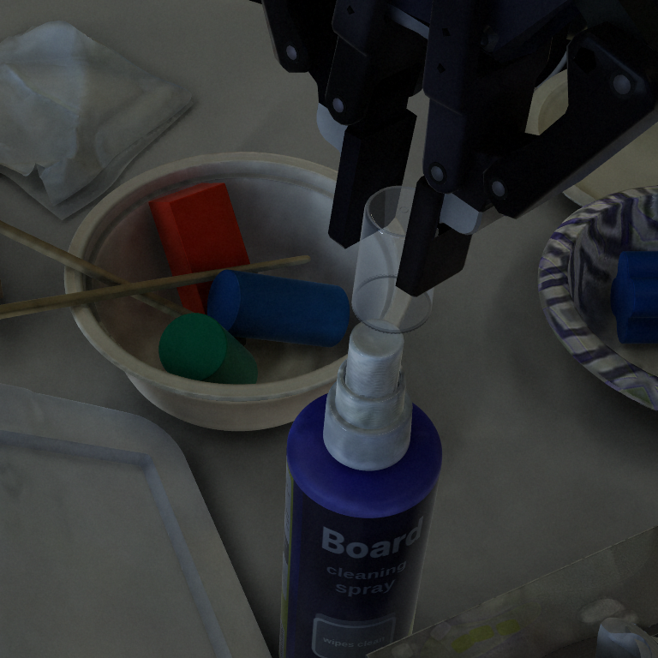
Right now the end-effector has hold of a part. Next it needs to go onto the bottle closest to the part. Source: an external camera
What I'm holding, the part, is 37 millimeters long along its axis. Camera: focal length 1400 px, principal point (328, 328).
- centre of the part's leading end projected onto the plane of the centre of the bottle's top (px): (387, 339)
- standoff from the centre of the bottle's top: 15 mm
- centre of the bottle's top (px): (377, 337)
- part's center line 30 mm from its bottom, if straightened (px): (400, 227)
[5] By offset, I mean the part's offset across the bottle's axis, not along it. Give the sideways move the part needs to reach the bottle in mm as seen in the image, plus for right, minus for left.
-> -3 mm
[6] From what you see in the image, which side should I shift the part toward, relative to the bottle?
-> The left
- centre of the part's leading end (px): (391, 304)
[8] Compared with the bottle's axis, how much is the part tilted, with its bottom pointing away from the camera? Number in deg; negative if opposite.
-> 0
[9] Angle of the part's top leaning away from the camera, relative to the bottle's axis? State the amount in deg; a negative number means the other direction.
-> 0
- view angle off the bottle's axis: 43°
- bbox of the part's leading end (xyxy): [351, 275, 431, 333]
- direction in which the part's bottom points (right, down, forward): [-0.06, 0.67, 0.74]
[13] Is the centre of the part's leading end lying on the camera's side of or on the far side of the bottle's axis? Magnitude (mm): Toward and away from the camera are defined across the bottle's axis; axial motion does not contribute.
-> 0 mm
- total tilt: 1°
